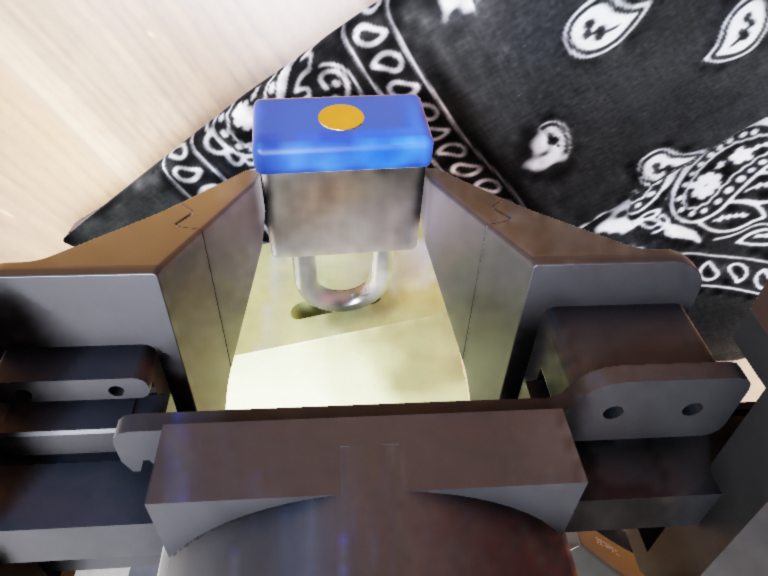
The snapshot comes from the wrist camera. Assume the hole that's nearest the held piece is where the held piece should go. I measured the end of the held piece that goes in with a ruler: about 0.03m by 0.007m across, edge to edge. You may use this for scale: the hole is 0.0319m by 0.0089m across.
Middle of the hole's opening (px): (336, 303)
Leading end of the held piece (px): (343, 308)
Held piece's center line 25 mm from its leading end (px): (343, 253)
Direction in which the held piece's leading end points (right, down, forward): [-0.04, 0.67, 0.74]
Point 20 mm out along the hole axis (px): (318, 255)
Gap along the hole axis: 2.2 mm
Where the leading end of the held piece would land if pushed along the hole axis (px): (345, 313)
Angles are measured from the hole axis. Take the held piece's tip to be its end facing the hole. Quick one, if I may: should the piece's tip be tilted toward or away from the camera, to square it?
Toward
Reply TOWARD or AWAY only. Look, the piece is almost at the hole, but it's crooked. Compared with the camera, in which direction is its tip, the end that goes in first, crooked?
AWAY
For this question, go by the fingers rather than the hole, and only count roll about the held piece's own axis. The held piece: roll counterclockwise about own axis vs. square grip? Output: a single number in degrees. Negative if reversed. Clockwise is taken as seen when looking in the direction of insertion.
+3
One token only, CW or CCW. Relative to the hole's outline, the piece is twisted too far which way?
CCW
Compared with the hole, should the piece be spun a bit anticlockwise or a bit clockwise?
clockwise
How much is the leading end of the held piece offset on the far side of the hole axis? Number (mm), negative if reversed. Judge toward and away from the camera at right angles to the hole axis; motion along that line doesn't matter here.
-6.9
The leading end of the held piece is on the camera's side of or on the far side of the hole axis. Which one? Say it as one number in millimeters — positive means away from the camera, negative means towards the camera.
-6.9
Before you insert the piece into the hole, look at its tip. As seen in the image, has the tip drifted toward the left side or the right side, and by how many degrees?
The left side, 12 degrees
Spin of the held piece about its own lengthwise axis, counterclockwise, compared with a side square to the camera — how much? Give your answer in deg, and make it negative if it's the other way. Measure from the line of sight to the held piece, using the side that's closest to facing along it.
+4
